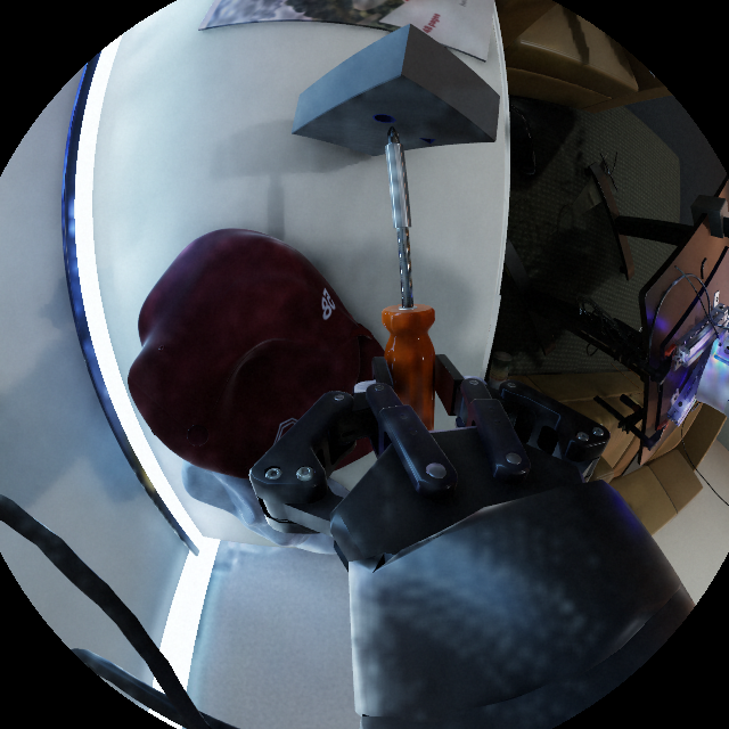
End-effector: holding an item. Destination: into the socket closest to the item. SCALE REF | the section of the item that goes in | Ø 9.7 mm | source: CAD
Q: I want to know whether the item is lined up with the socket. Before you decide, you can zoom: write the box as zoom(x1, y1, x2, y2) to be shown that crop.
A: zoom(330, 80, 450, 200)
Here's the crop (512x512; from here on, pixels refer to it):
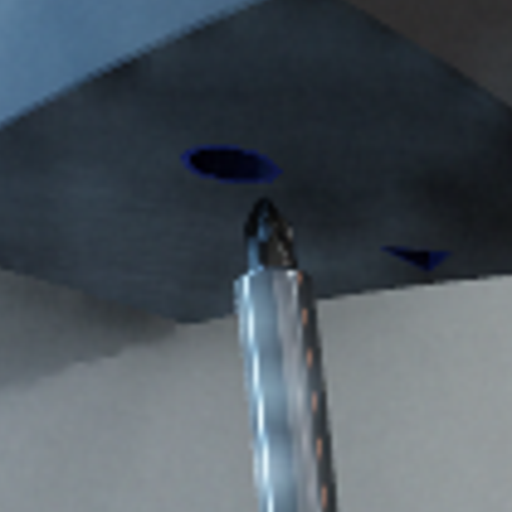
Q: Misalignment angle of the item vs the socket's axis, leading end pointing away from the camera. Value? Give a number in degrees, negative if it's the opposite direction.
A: +3
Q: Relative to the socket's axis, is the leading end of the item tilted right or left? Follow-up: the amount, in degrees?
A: Left, 14 degrees
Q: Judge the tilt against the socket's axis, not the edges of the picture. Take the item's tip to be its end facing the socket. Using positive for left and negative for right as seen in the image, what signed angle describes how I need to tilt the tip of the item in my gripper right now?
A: -14°
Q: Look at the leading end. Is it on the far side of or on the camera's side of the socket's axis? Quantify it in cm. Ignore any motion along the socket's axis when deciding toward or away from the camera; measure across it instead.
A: Far side, 0.14 cm
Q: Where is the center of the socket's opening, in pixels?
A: (230, 165)
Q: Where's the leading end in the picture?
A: (263, 199)
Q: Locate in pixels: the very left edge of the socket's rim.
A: (189, 159)
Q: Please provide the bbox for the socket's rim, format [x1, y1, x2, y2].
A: [189, 148, 272, 181]
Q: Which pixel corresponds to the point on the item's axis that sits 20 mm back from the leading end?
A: (279, 332)
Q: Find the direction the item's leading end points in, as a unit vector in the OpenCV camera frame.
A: [-0.09, -0.92, -0.37]
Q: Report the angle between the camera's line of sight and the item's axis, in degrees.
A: 64 degrees
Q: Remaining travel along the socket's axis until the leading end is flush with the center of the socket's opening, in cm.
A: 0.38 cm
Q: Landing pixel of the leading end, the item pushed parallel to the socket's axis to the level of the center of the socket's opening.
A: (267, 175)
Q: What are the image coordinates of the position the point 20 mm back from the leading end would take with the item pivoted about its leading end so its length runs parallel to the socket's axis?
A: (241, 332)
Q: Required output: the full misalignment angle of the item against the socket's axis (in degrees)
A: 14 degrees
